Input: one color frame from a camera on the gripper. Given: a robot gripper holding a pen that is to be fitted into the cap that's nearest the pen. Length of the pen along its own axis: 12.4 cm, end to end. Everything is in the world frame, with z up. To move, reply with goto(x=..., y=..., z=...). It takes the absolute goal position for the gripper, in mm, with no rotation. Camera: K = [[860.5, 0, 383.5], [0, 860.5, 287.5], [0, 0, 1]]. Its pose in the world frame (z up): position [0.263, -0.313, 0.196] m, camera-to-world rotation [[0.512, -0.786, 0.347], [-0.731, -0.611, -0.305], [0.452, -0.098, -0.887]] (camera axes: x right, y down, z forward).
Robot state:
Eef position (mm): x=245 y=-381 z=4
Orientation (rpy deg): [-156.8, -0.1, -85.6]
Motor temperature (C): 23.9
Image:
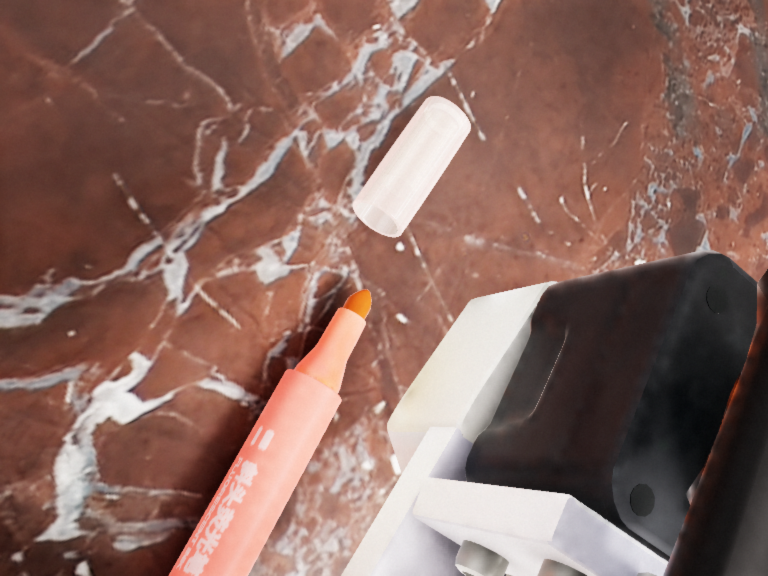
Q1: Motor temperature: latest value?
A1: 23.9 C
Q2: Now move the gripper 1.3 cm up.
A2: goto(x=245, y=-381, z=17)
